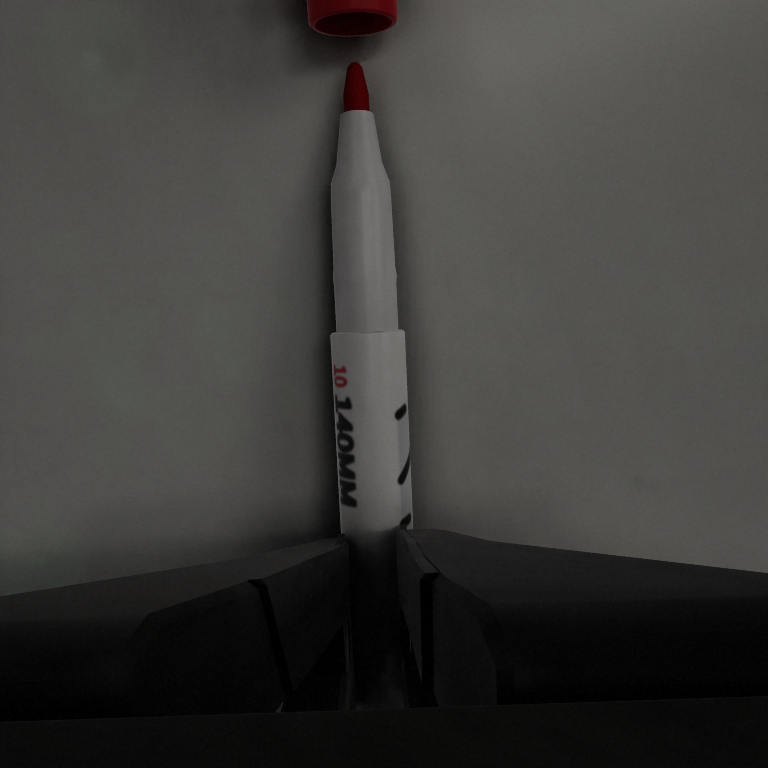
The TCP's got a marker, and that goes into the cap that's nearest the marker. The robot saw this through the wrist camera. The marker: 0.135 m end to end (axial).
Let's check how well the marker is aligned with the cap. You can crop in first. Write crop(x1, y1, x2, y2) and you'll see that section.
crop(130, 0, 520, 390)
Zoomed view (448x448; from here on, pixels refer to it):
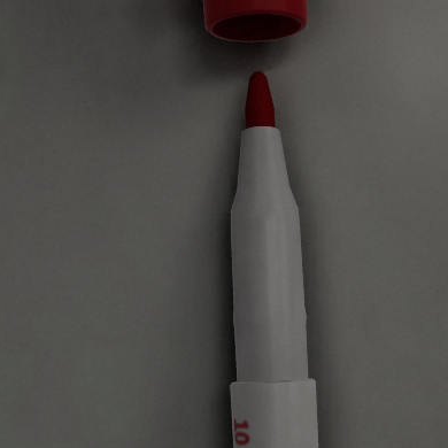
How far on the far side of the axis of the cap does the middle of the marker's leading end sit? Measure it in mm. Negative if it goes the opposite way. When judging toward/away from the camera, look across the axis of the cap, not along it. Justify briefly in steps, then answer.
Leading end at (257, 71), cap at (256, 27)
Gap along the axis ≈ 3.0 mm
Pushed straight in, it lands at (256, 42)
Its miss has a component of 14.8 px further from the camera
Scale that way ≈ 2.63 px/mm
Offset = 14.8 / 2.63 = 5.6 mm
Answer: 5.6
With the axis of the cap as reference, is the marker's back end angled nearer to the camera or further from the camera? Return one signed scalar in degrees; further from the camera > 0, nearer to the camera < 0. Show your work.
Leading end at (257, 71)
30 mm back along its center line: (271, 336)
If it were straight, that would be at (272, 336)
The difference has a component of 2.5 px nearer to the camera
At about 0.7 px/mm, that's 2.5 / 0.7 = 3.6 mm
Its back end leans asin(3.6 / 30) = 7° that way, so its leading end points further from the camera
Answer: -7
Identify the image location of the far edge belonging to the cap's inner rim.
(257, 40)
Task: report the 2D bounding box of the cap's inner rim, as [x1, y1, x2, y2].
[213, 14, 300, 40]
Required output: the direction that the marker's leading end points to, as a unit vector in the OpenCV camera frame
[-0.05, -0.99, -0.10]
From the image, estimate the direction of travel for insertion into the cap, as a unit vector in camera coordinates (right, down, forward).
[-0.05, -0.98, -0.22]
